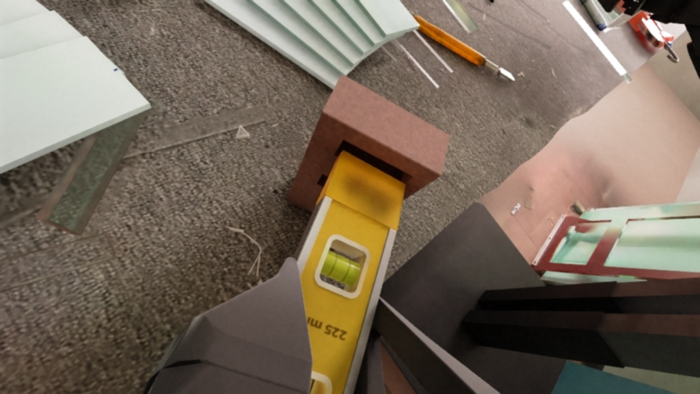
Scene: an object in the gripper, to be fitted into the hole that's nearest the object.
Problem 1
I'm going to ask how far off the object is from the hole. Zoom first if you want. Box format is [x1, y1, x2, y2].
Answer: [220, 40, 570, 390]
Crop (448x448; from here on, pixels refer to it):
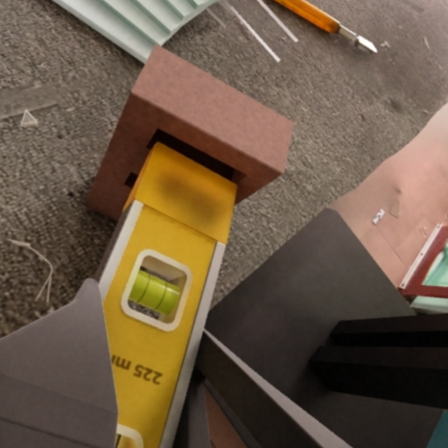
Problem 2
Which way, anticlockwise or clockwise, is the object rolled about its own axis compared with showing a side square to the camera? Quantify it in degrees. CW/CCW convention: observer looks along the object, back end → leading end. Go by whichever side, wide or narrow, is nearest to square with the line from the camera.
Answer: Clockwise, 16°
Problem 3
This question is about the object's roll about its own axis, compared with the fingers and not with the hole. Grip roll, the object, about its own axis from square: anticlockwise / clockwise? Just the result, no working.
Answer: Anticlockwise
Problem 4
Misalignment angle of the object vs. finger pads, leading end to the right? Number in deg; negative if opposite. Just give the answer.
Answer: 0
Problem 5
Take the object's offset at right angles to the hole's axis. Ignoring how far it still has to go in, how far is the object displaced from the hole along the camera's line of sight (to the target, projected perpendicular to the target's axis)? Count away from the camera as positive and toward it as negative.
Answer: +3 mm
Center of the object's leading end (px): (194, 167)
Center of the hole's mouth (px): (195, 161)
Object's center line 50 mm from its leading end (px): (155, 277)
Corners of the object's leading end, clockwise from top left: (157, 140), (237, 184), (227, 191), (150, 149)
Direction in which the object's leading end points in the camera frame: [0.31, -0.83, 0.46]
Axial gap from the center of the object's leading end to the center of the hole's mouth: 1 mm
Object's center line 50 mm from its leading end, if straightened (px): (155, 277)
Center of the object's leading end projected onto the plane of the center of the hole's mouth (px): (195, 164)
